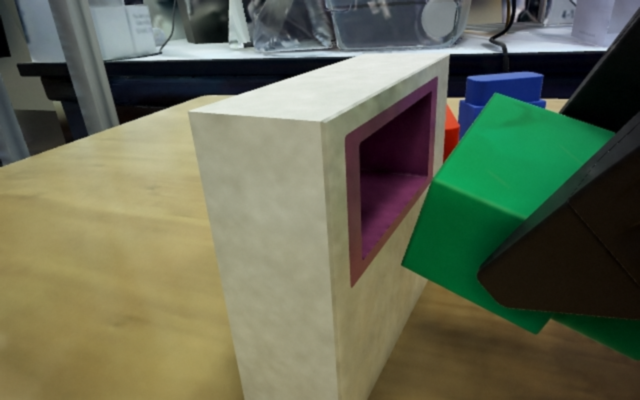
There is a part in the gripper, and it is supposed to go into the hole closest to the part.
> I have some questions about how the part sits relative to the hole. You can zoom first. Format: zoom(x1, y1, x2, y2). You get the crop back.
zoom(270, 0, 600, 330)
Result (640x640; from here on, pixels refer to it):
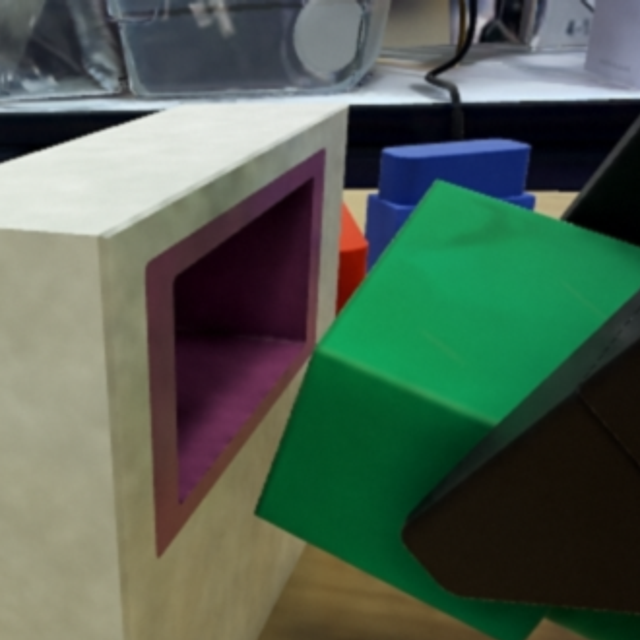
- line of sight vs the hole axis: 73°
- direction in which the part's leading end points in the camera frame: [-0.84, -0.42, 0.34]
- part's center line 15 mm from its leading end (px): (446, 370)

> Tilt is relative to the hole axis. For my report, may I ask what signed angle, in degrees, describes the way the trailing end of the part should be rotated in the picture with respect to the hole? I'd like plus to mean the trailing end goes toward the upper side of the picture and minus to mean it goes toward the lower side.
+16°
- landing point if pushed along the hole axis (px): (255, 320)
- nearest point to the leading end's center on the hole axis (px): (353, 330)
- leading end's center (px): (353, 331)

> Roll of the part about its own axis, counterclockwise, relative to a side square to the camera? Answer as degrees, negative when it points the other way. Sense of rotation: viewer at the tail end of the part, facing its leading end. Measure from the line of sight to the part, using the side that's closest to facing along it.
32
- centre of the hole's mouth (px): (255, 319)
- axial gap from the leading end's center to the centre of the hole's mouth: 16.2 mm

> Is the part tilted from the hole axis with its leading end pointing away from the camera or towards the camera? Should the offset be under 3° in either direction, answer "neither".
towards

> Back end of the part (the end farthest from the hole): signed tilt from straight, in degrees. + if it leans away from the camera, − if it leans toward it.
5°

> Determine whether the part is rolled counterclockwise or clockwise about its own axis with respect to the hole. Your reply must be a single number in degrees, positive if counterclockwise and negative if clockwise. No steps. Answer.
8
